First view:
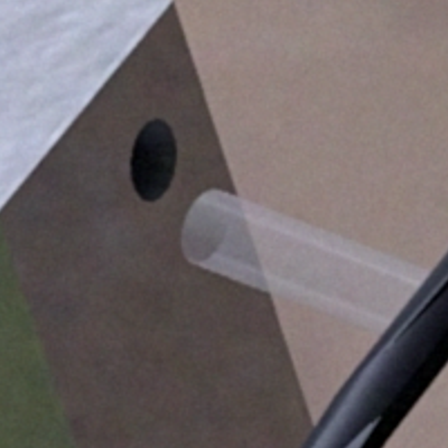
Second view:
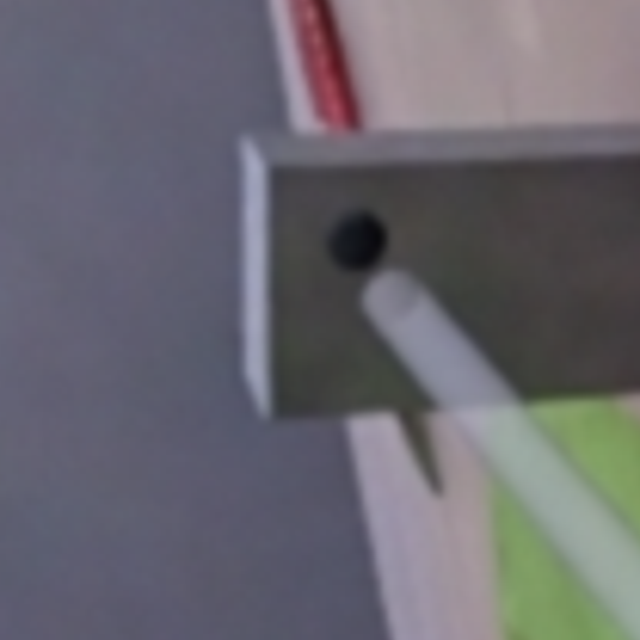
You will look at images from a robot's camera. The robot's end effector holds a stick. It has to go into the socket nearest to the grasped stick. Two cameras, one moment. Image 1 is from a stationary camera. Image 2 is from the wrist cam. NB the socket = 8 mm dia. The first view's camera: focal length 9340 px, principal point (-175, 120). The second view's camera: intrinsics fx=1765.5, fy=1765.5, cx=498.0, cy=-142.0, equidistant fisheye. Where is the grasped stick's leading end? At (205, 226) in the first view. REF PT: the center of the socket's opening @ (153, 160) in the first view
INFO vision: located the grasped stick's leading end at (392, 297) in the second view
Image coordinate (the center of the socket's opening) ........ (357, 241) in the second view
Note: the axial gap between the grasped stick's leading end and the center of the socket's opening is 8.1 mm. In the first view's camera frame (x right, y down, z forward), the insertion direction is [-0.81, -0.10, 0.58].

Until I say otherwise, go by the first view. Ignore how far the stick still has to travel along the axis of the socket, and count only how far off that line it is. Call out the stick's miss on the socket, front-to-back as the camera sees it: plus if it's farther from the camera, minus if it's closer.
-2.0 mm

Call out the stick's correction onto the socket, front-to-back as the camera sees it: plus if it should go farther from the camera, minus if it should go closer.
+2.0 mm

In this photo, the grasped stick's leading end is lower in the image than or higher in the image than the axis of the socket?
Lower

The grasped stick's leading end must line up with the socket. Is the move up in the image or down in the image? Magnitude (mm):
Up, 5.6 mm

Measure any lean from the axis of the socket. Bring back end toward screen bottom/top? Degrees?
Toward screen top, 11°

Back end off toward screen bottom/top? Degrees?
Toward screen bottom, 11°
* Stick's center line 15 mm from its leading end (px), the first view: (329, 274)
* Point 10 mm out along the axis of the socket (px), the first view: (241, 171)
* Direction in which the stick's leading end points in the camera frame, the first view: [-0.75, -0.29, 0.59]
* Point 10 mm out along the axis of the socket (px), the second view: (372, 261)
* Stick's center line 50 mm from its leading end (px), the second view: (557, 496)
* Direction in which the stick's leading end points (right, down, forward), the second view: [-0.38, -0.19, 0.90]
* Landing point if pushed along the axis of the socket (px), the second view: (379, 279)
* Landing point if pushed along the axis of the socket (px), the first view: (134, 217)

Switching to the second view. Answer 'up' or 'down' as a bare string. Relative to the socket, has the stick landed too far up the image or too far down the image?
down

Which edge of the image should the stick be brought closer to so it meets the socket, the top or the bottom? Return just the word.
top
